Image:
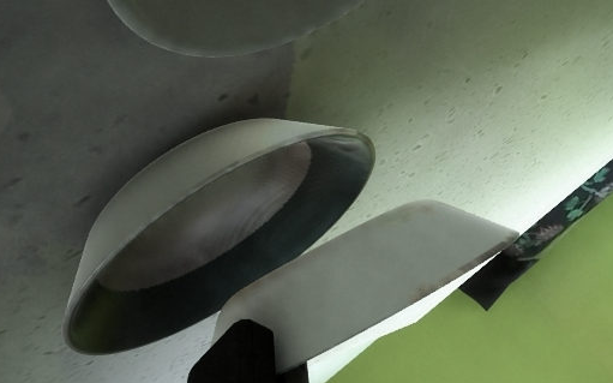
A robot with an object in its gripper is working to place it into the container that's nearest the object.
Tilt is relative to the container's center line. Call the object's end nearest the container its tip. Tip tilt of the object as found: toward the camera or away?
As found, the tip is tilted 13° toward the camera.
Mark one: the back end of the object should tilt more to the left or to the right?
right
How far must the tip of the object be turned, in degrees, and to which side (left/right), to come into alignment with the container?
7 degrees, left
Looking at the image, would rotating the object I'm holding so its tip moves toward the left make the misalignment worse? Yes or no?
No
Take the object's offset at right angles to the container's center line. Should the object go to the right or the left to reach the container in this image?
The left
